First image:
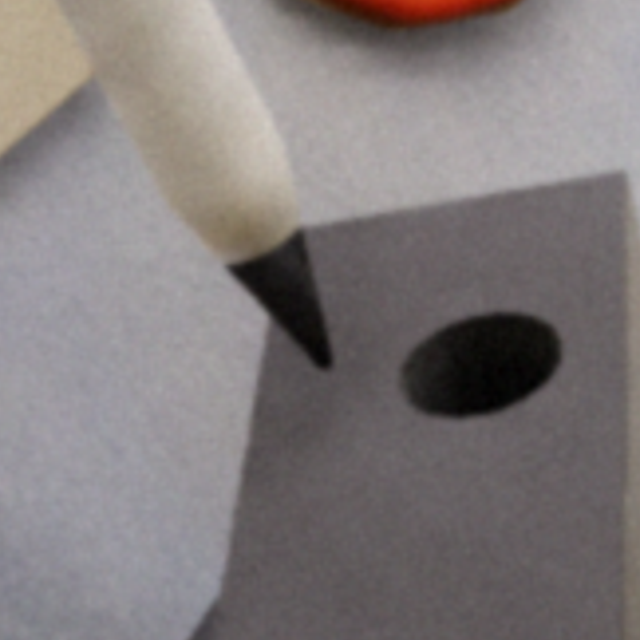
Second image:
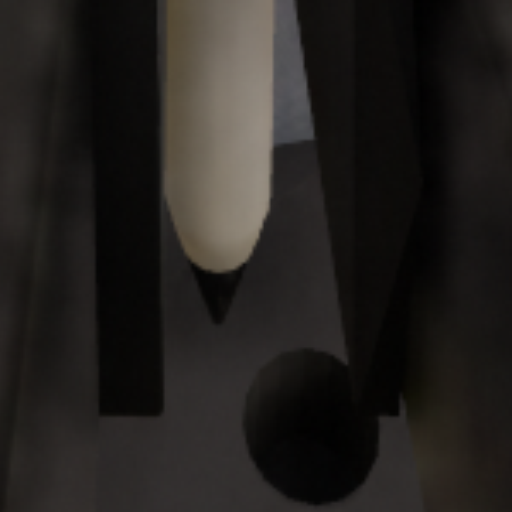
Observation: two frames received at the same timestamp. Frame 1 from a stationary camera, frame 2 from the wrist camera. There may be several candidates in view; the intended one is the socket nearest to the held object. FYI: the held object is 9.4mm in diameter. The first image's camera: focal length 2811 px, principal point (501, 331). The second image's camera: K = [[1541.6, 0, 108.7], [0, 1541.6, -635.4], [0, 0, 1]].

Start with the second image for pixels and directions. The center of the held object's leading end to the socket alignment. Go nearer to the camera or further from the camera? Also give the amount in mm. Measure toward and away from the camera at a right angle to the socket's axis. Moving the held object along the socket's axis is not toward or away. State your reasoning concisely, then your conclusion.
The second image: leading end at (217, 325), socket at (310, 424)
The first image: leading end at (330, 372), socket at (480, 364)
Let g be the gap along the axis, d the offset away from the second image's camera, and s the offset to the right in the second image
s ≈ -9.1 mm
In the second image it looks 6.2 mm out along the axis: 0.33 g + 0.94 d + 0.08 s = 6.2
In the first image it looks 2.6 mm out along the axis: 0.82 g + 0.46 d + 0.35 s = 2.6
Solving: g = 3.6 mm, d = 6.1 mm
Final answer: 6.1 mm nearer
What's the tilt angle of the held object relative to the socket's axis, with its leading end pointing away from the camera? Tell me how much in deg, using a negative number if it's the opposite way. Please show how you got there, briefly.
Leading end at (217, 325)
30 mm back along its center line: (217, 95)
If it were straight, that would be at (217, 172)
The difference has a component of 80.9 px further from the camera
At about 11.58 px/mm, that's 80.9 / 11.58 = 7.0 mm
Its back end leans asin(7.0 / 30) = 13° that way, so its leading end points nearer to the camera
Final answer: -13
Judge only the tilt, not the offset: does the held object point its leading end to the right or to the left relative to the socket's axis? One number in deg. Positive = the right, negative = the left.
1
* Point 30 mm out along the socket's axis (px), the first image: (377, 25)
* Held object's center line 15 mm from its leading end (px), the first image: (240, 203)
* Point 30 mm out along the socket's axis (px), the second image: (324, 280)
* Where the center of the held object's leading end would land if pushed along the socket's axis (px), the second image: (217, 342)
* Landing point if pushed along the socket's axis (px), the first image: (343, 412)
